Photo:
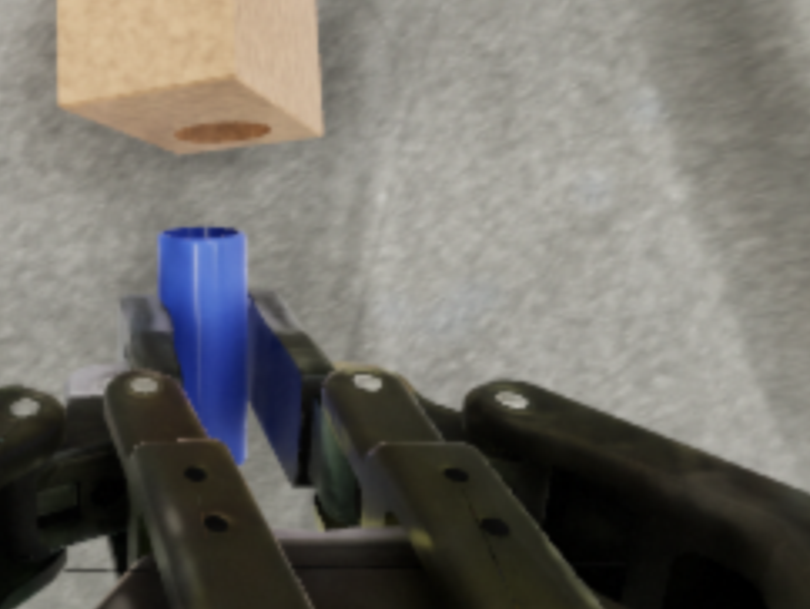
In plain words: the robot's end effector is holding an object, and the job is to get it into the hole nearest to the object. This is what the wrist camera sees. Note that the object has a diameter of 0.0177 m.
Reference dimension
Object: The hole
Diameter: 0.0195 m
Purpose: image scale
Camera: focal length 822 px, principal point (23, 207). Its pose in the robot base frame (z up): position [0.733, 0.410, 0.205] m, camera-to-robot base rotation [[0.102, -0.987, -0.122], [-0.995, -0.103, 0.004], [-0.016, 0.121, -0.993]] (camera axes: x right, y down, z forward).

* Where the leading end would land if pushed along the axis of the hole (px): (197, 131)
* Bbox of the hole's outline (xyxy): [173, 121, 271, 142]
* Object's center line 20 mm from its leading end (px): (202, 330)
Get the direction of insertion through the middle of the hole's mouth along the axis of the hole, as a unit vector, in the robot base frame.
[0.96, 0.11, -0.25]
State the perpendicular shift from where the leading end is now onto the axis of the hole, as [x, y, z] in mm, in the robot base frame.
[0.2, -5.2, -1.4]
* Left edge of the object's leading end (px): (157, 232)
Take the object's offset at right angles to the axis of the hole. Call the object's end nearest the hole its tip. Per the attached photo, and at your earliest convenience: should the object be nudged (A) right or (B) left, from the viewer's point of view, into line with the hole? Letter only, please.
A
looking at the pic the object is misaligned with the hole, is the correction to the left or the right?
to the right
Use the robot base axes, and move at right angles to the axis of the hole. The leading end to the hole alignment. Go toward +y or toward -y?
-y
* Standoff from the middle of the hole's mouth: 20.4 mm
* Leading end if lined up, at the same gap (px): (225, 232)
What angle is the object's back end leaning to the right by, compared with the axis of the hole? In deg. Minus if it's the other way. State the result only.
-1
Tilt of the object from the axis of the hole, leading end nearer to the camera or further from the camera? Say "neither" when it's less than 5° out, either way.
Nearer
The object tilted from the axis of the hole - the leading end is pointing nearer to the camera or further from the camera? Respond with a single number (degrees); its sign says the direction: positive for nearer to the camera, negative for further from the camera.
14
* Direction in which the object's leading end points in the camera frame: [-0.04, -0.99, -0.11]
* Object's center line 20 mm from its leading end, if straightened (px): (204, 334)
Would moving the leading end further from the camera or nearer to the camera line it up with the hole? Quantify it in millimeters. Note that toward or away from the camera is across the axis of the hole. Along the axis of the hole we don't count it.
Unclear from this view: somewhere between 4.0 mm nearer and 10.0 mm further. I'd look again from closer, or from another side.
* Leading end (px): (201, 232)
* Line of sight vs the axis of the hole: 78°
